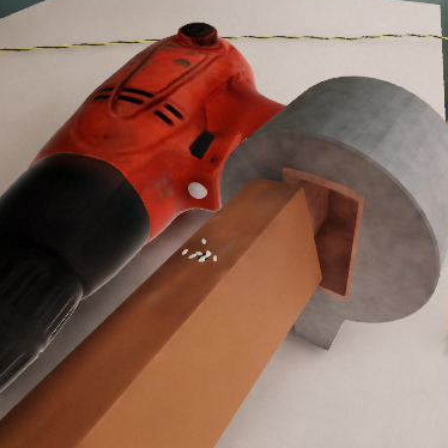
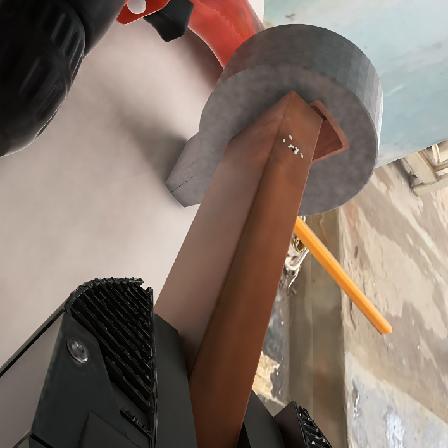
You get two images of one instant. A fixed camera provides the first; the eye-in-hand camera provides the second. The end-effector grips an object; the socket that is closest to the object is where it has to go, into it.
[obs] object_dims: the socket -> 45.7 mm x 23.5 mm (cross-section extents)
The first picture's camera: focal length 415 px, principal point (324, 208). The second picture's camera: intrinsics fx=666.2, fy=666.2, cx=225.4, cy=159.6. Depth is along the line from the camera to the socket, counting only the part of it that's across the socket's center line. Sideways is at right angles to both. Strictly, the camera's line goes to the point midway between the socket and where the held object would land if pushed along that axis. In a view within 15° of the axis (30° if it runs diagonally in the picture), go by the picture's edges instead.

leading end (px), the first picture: (289, 231)
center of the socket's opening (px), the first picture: (318, 240)
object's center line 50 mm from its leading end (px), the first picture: (185, 360)
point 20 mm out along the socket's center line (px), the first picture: (286, 284)
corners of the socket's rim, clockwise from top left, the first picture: (286, 172), (359, 199), (345, 297), (287, 271)
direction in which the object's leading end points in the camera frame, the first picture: [0.45, -0.59, 0.67]
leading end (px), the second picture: (274, 130)
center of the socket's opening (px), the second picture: (285, 146)
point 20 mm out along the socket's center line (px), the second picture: (277, 172)
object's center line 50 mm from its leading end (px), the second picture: (248, 203)
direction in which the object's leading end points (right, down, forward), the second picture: [0.25, -0.57, 0.79]
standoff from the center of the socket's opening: 2 mm
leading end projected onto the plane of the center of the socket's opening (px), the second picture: (275, 128)
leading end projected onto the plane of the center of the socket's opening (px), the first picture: (292, 227)
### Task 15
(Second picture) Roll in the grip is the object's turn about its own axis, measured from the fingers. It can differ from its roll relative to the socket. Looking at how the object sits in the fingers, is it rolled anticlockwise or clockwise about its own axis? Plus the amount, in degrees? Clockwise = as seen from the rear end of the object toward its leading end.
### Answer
clockwise, 1°
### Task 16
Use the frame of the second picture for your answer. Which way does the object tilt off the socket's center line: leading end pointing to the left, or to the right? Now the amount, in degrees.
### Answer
right, 1°
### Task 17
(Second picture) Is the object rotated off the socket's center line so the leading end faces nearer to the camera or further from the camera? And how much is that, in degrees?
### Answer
nearer, 1°
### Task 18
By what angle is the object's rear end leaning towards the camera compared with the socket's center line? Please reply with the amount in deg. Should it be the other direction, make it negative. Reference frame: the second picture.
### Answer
-1
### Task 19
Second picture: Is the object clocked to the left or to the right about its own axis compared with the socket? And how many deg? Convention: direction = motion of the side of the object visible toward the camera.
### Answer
left, 12°
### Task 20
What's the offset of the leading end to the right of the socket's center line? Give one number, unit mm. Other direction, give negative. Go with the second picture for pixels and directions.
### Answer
-7
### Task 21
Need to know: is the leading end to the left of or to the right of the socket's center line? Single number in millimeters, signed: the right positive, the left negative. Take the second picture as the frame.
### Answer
-7
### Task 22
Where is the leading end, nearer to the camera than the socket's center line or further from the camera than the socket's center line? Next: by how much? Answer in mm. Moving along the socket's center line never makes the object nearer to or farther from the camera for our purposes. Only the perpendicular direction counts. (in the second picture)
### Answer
nearer, 7 mm
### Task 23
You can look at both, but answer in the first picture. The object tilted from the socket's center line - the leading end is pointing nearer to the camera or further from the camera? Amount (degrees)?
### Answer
nearer, 1°
